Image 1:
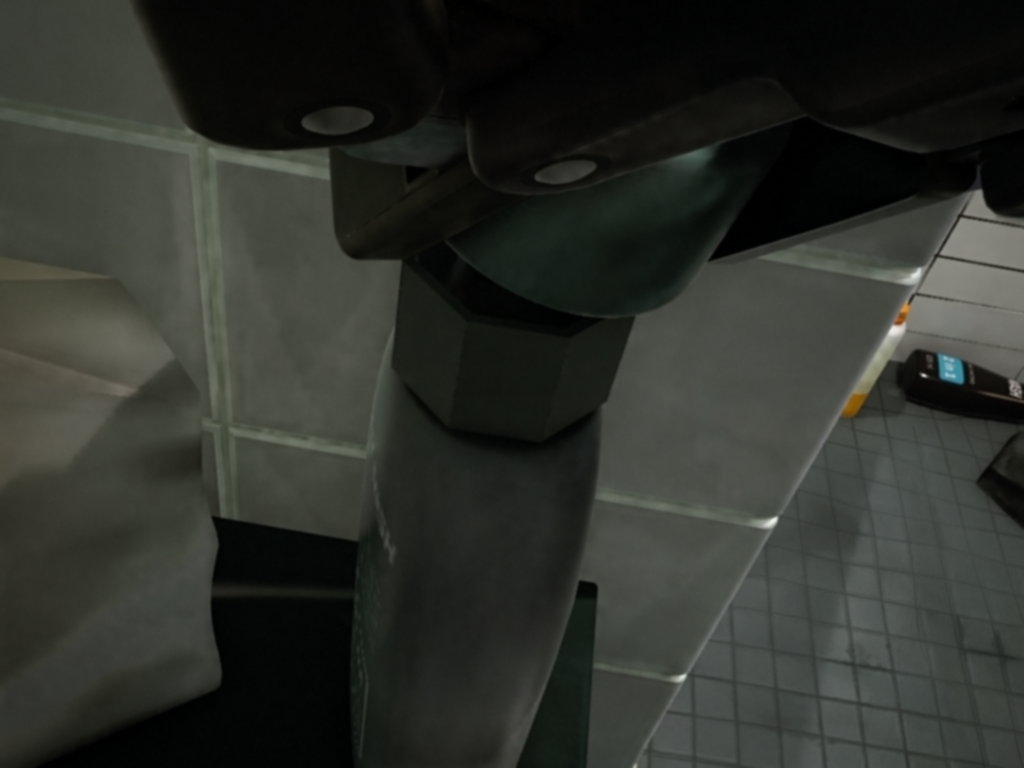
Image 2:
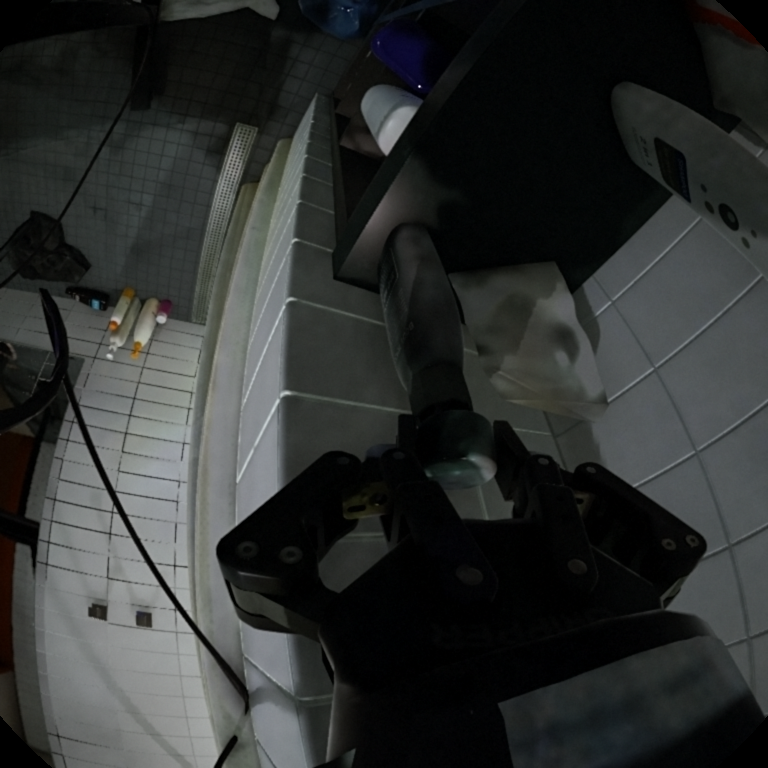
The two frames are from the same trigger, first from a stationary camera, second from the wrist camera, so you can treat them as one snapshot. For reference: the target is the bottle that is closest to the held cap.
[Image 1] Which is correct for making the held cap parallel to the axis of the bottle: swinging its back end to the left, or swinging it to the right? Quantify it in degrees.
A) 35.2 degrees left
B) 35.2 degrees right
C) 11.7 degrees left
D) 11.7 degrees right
C
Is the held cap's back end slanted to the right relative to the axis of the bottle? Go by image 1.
Yes
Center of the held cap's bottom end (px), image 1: (551, 205)
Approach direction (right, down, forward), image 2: [-0.14, -0.82, 0.56]
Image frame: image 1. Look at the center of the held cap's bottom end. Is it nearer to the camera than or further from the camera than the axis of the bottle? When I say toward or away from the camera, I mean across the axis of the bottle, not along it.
Nearer
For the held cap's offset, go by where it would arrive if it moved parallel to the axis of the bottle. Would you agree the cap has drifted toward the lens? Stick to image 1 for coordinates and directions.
Yes
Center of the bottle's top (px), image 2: (444, 415)
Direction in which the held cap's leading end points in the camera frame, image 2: [0.05, -0.78, 0.62]
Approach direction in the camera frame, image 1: [-0.15, 0.66, 0.74]
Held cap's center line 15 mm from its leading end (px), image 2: (455, 459)
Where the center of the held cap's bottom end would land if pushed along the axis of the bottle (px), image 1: (534, 278)
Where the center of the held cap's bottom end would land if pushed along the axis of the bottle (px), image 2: (448, 409)
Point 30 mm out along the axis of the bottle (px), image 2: (459, 472)
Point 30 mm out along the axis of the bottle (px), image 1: (569, 28)
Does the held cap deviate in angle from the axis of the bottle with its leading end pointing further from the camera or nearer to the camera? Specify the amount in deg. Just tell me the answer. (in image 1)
2.1 degrees nearer
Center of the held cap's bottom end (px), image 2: (454, 430)
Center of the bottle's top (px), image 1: (524, 246)
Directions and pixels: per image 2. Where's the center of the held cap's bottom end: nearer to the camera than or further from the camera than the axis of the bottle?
Nearer
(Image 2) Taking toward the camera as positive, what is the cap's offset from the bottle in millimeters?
5.1 mm
